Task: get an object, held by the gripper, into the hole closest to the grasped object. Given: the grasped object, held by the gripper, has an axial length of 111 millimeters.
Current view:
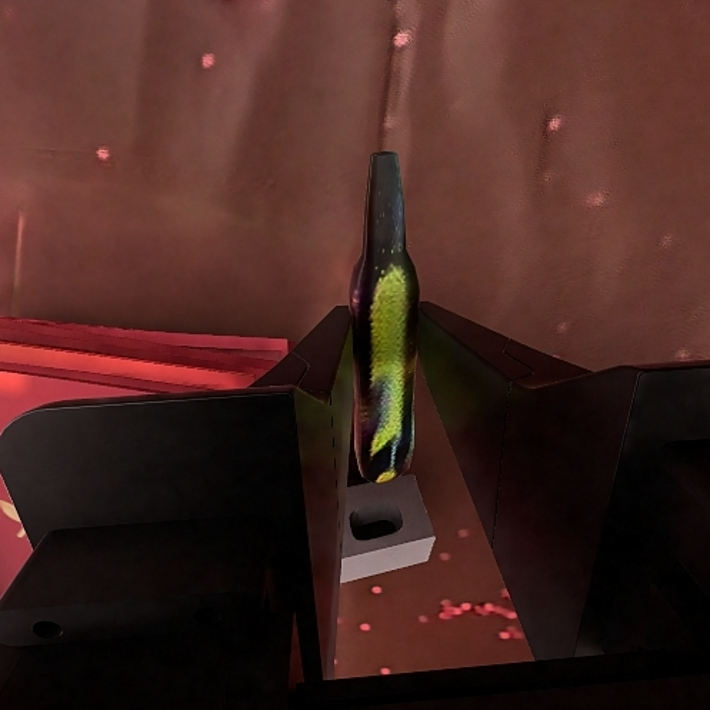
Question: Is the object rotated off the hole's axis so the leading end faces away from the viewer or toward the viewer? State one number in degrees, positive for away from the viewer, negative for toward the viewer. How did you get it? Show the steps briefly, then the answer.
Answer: If it were straight, the object would be seen about 28° from end-on
It's seen about 34° from end-on
Its rear end leans 34 - 28 = 6° away from the viewer, so its leading end points toward the viewer
Answer: -6
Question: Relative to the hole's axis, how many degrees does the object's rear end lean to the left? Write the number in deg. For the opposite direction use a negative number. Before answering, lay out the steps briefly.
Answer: Leading end at (384, 475)
50 mm back along its center line: (384, 364)
If it were straight, that would be at (398, 379)
The difference has a component of 16.2 px to the left
At about 3.54 px/mm, that's 16.2 / 3.54 = 4.6 mm
Its rear end leans asin(4.6 / 50) = 5° that way, so its leading end points to the right
Answer: 5
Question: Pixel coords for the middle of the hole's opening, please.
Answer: (375, 520)
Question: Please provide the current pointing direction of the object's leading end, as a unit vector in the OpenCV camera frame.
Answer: [0.03, 0.90, 0.43]
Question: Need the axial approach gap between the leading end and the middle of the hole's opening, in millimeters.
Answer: 33.6
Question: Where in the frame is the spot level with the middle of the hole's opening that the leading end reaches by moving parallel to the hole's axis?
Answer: (377, 521)
